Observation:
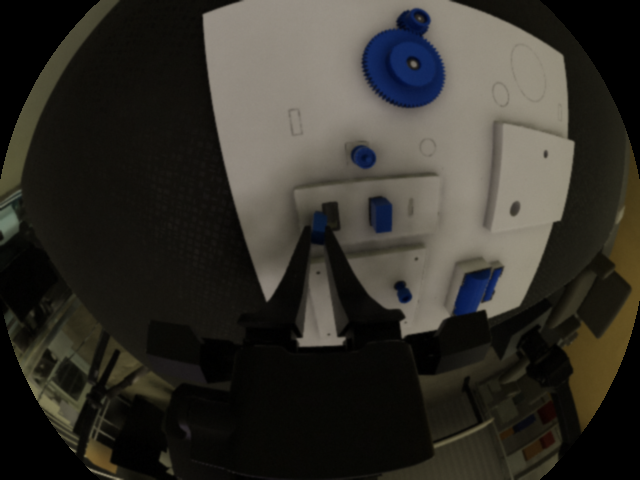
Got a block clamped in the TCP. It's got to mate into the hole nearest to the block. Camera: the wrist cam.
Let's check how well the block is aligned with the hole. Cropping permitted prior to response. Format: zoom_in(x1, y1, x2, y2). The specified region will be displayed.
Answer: zoom_in(270, 160, 370, 260)
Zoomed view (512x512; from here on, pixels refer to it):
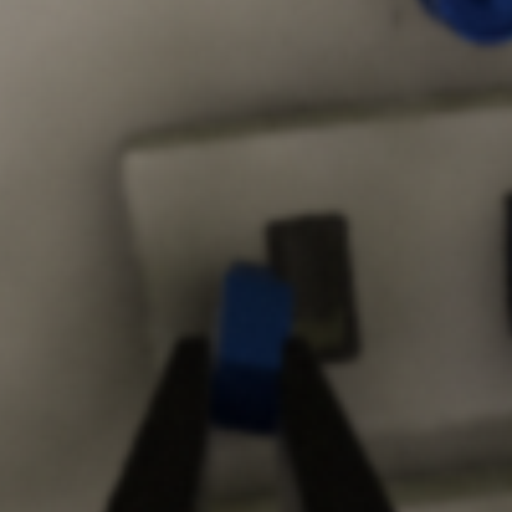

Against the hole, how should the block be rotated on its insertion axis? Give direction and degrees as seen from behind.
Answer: Anticlockwise 19.0°

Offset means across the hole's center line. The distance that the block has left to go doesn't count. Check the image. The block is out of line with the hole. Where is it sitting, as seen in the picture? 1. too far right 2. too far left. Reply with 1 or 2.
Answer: 2

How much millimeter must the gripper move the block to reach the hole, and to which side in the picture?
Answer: 11.1 mm to the right

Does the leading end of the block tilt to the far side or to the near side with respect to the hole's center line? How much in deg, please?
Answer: 1.5 degrees to the far side

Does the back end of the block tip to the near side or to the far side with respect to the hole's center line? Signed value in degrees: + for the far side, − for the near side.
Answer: -1.5

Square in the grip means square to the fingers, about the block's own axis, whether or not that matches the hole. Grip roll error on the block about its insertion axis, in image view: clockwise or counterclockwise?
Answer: clockwise

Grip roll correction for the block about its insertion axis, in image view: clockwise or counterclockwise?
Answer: counterclockwise

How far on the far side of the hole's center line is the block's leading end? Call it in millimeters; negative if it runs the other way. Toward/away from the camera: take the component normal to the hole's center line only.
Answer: 2.4

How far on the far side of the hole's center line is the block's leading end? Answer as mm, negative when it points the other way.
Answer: 2.4
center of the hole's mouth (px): (313, 292)
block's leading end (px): (241, 320)
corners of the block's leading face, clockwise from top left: (232, 258), (276, 266), (250, 378), (208, 371)
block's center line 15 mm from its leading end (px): (244, 362)
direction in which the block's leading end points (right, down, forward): [-0.04, -0.46, 0.89]
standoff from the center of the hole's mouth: 1.6 mm
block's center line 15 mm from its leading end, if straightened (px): (243, 365)
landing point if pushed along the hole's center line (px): (241, 315)
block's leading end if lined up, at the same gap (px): (314, 297)
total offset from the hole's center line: 11.4 mm
